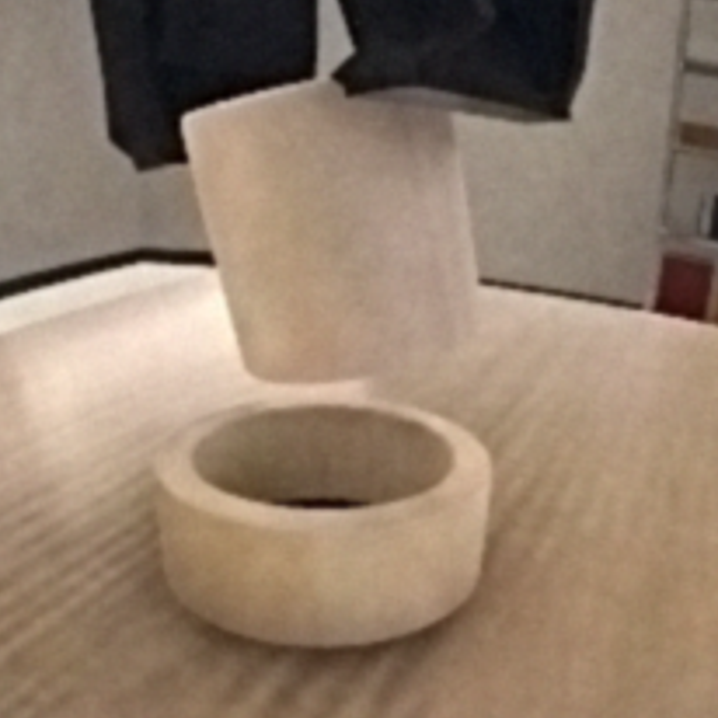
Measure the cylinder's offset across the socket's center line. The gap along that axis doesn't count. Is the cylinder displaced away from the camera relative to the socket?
Yes
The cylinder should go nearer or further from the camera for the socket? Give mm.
Nearer, 2.9 mm.
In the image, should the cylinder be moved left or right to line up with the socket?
Left
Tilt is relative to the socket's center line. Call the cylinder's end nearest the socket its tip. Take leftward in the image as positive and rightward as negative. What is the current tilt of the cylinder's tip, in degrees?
-14°
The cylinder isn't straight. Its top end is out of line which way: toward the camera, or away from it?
toward
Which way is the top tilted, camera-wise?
Toward the camera.
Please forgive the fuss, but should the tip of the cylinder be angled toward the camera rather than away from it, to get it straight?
Yes
